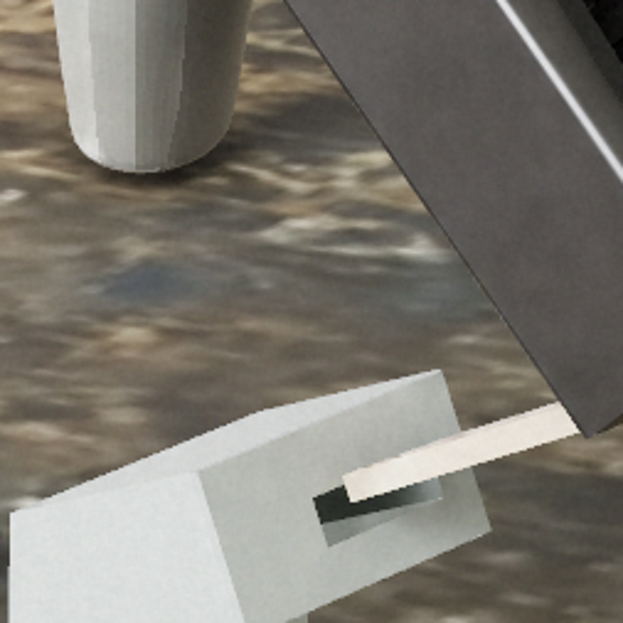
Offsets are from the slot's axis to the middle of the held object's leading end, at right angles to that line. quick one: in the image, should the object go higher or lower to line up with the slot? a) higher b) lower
b
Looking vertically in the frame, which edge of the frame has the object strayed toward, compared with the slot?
The top edge
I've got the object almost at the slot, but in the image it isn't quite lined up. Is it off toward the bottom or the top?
top
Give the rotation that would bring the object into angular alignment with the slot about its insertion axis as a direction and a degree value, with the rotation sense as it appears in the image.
anticlockwise 2 deg
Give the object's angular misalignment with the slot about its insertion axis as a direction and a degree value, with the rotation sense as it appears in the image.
clockwise 2 deg
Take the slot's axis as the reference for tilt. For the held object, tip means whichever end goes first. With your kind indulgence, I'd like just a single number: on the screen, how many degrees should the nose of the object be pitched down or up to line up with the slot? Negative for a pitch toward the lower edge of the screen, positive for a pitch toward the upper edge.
+4°
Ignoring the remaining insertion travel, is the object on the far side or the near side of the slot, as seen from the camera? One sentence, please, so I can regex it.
It is on the far side.
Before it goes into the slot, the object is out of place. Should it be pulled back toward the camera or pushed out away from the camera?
Pulled back
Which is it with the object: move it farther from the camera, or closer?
Move it closer to the camera, 1.5 mm.
